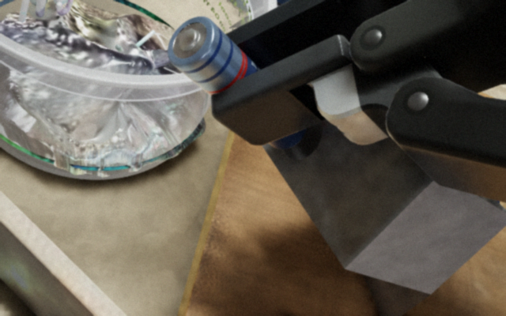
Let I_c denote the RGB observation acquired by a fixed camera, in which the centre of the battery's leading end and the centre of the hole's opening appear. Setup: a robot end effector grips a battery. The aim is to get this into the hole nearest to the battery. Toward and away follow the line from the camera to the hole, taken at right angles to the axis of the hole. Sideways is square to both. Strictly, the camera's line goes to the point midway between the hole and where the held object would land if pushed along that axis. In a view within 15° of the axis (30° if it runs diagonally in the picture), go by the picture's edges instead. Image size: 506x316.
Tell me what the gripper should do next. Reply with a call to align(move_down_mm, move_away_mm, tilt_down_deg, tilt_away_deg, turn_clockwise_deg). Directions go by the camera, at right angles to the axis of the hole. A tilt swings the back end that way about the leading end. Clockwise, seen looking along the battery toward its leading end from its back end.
align(-0.3, -4.2, 9, 8, 0)
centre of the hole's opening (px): (302, 135)
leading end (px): (287, 129)
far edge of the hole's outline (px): (286, 127)
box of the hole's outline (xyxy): [282, 111, 322, 159]
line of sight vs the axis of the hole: 44 degrees
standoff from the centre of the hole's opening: 2.5 mm
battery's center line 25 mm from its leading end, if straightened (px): (228, 98)
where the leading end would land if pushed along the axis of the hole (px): (292, 131)
